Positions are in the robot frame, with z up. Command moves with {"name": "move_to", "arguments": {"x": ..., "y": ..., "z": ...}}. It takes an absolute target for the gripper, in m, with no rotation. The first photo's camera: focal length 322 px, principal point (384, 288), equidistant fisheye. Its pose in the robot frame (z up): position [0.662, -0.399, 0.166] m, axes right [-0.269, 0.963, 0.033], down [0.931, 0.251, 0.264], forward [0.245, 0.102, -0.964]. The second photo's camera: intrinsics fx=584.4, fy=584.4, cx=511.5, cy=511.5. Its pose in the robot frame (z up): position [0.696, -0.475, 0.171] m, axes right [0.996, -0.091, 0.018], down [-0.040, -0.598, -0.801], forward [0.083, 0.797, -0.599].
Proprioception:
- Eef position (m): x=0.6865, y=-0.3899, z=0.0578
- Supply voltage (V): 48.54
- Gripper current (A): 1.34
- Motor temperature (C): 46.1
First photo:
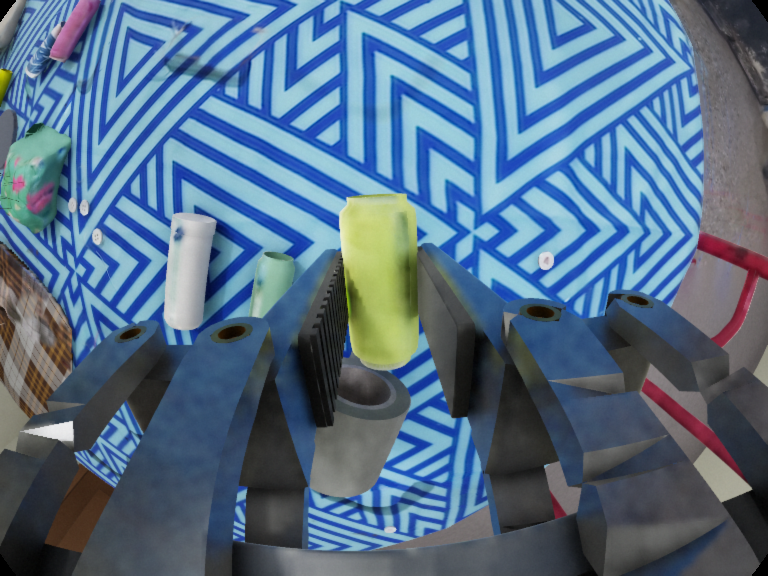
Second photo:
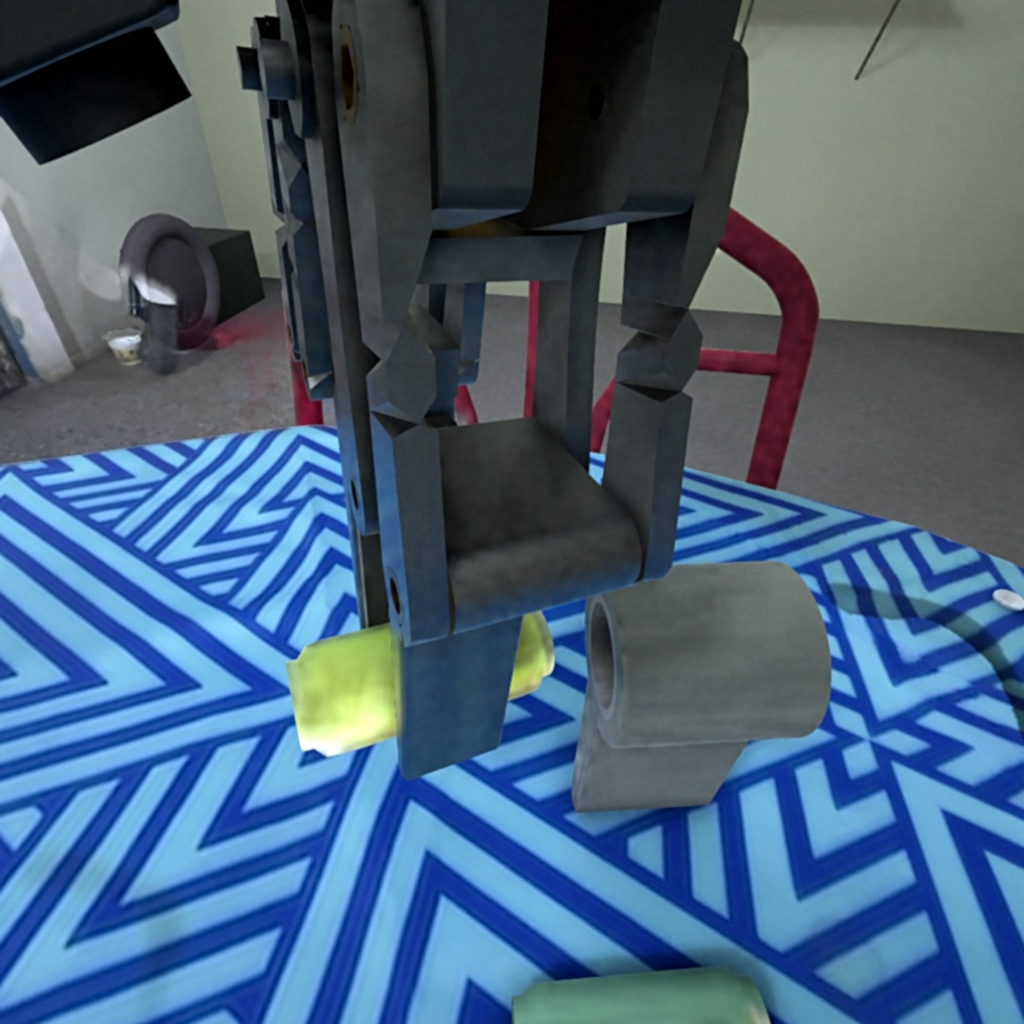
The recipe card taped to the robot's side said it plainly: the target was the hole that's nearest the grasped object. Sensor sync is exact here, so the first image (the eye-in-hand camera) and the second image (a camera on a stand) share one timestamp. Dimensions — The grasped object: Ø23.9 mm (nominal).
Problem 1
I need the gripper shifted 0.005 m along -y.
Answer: {"name": "move_to", "arguments": {"x": 0.6865, "y": -0.3949, "z": 0.0578}}
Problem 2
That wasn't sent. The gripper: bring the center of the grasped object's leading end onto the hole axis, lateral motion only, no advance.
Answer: {"name": "move_to", "arguments": {"x": 0.6864, "y": -0.3956, "z": 0.0574}}
